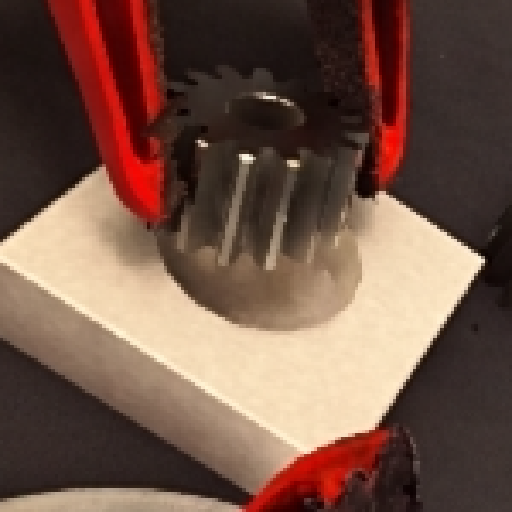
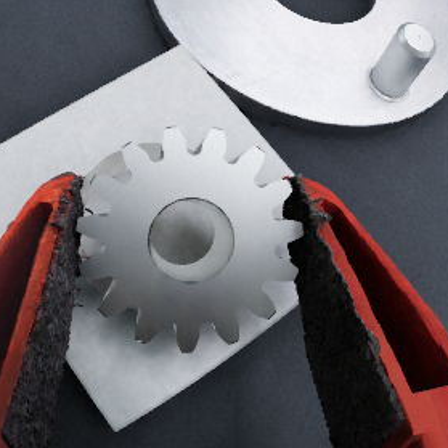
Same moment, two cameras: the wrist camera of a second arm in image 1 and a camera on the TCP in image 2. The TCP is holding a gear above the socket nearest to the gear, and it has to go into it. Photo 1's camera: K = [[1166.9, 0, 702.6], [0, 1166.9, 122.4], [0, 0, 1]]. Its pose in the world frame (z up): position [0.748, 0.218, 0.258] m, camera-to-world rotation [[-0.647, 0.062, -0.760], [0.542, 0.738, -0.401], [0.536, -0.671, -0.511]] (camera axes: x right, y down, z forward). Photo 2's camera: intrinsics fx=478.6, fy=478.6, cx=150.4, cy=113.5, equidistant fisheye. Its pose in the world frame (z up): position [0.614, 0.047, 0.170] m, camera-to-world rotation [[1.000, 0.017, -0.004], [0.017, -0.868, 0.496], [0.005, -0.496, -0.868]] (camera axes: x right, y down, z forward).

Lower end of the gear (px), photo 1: (242, 213)
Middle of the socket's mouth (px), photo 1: (264, 247)
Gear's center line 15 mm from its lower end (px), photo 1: (256, 154)
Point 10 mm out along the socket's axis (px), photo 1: (279, 219)
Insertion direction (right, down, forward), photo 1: [-0.54, 0.67, 0.51]
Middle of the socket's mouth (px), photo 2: (157, 223)
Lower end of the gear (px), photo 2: (182, 232)
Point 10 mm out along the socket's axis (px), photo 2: (158, 210)
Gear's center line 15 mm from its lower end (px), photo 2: (187, 237)
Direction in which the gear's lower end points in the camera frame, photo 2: [0.00, 0.19, 0.98]
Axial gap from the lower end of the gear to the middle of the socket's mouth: 7 mm
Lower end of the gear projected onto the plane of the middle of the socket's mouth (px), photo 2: (180, 240)
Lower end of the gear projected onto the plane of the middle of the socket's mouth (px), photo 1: (231, 235)
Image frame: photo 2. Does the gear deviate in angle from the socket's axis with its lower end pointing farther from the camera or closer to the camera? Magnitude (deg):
18.6° farther
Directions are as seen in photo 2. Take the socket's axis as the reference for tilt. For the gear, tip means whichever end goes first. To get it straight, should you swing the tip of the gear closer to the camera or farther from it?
closer
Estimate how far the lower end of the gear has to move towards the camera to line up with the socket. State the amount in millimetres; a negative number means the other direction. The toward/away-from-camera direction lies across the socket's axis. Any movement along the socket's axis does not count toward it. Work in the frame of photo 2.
-4
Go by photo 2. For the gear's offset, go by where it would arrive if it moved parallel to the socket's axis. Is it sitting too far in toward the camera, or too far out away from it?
Too far in toward the camera
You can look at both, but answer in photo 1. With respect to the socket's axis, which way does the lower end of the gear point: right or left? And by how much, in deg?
12.8° right
